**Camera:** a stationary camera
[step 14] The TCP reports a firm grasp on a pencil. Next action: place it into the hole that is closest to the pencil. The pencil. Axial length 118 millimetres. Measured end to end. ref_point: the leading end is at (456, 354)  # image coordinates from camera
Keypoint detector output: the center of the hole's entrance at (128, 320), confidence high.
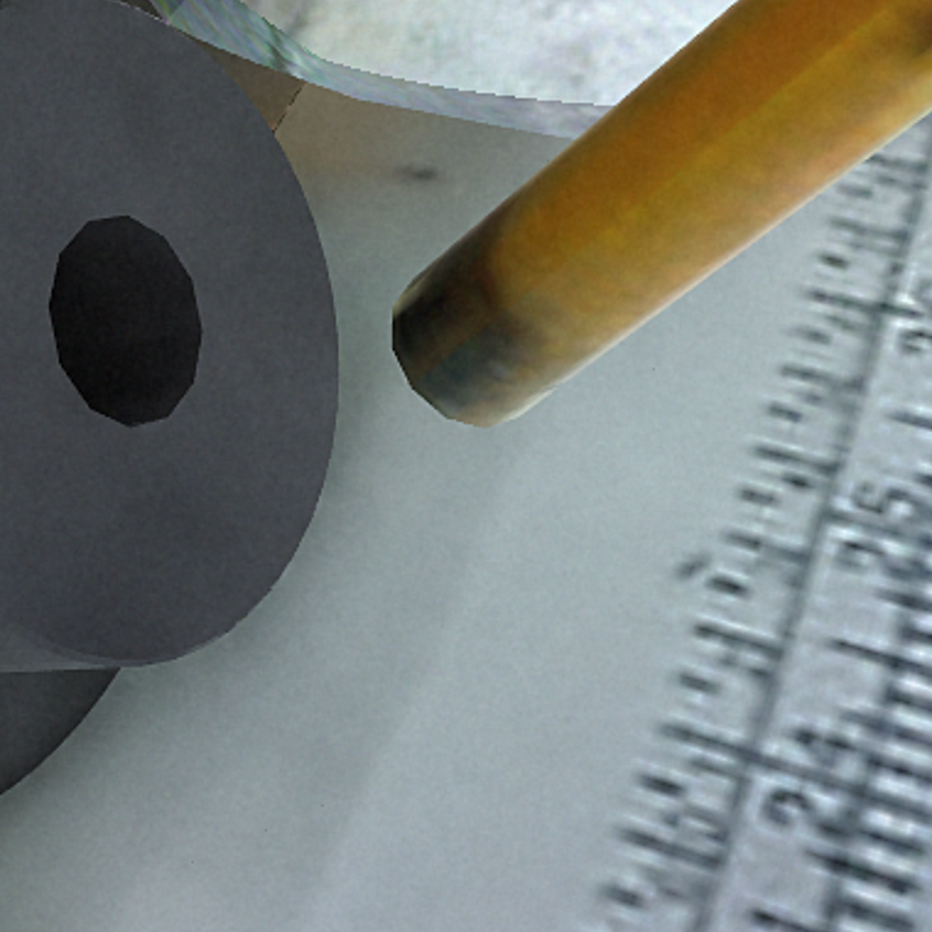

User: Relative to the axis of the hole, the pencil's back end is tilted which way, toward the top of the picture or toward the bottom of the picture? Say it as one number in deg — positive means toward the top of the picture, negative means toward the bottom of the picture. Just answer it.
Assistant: +19
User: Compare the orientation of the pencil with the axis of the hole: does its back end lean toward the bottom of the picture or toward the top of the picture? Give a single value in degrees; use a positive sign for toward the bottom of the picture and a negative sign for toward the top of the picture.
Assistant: -19
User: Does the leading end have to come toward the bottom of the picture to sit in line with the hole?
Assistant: no
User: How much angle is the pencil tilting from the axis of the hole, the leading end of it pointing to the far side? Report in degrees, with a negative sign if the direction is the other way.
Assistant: +18
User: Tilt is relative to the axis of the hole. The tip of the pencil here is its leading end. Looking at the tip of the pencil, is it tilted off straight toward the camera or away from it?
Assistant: Away
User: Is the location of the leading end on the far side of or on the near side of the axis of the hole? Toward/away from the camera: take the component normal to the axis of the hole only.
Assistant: far side
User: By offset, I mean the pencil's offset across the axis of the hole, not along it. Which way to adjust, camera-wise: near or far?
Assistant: Near.
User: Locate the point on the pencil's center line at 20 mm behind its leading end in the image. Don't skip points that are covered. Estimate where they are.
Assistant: (623, 221)
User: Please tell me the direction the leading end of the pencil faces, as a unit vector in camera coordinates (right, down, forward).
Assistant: [-0.45, 0.45, 0.77]
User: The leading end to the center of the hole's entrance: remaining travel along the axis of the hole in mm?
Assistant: 24 mm
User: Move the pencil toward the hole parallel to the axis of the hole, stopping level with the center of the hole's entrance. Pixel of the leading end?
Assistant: (201, 395)
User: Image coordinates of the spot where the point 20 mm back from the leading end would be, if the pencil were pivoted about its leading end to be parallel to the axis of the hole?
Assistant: (718, 313)
